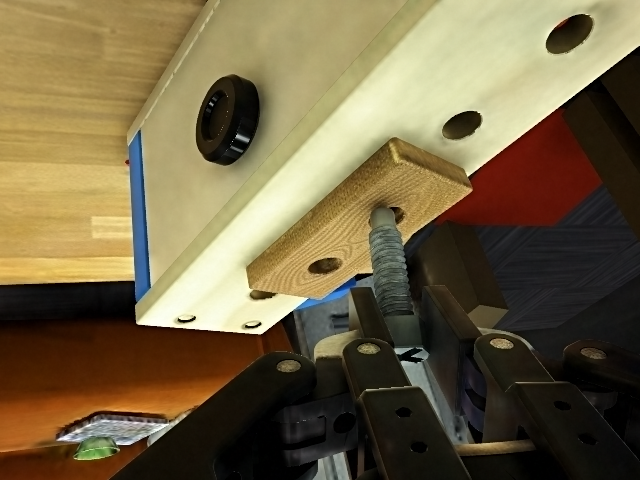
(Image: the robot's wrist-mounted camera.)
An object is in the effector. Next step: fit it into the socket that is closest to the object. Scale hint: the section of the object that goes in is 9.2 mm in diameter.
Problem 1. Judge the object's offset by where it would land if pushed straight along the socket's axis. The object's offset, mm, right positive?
-1.2 mm

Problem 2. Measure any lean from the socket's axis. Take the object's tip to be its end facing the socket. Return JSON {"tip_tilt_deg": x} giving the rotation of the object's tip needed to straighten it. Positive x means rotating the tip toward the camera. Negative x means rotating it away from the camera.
{"tip_tilt_deg": 3.5}

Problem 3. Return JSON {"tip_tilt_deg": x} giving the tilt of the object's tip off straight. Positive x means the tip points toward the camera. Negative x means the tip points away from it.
{"tip_tilt_deg": -3.5}

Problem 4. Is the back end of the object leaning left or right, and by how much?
Left, 8.8°

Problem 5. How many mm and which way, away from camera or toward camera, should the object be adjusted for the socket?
9.3 mm away from the camera.

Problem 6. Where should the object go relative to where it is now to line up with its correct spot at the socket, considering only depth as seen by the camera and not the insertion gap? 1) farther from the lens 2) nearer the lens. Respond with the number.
1
